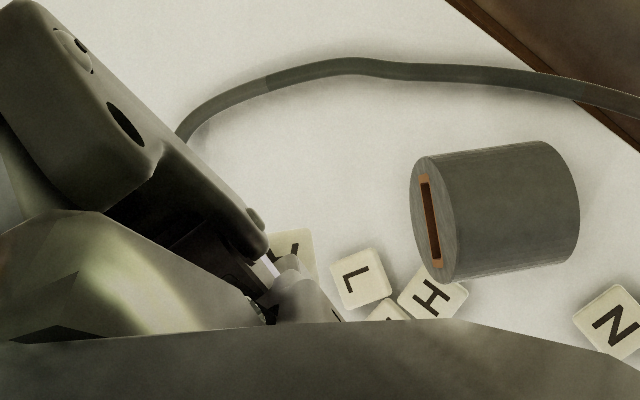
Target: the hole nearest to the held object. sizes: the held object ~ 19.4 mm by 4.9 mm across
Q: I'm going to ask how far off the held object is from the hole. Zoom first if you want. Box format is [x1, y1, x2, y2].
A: [240, 130, 480, 370]
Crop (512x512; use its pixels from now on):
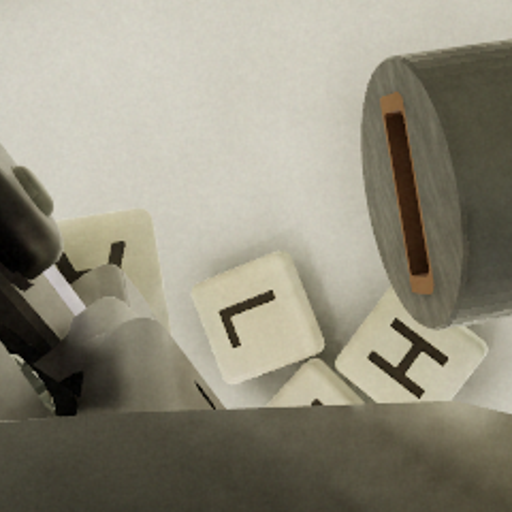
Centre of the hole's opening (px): (406, 193)
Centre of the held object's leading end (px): (158, 279)
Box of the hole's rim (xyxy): [384, 107, 430, 277]
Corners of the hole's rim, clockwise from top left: (384, 114), (402, 107), (430, 277), (411, 276)
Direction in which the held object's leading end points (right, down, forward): [0.91, -0.12, 0.39]
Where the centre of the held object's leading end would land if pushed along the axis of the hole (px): (398, 240)
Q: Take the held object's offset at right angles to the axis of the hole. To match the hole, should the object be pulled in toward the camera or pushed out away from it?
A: Pulled in
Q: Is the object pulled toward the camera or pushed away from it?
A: pushed
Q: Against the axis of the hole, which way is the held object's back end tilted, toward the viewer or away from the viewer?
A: Toward
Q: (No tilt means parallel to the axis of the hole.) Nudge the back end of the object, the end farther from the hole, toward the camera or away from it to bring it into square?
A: Away from it
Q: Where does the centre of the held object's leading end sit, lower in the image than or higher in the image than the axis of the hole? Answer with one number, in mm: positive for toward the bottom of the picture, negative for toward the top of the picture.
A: +5.9
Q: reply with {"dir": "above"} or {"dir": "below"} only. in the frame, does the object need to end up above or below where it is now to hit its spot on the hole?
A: {"dir": "above"}
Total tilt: 14.0°
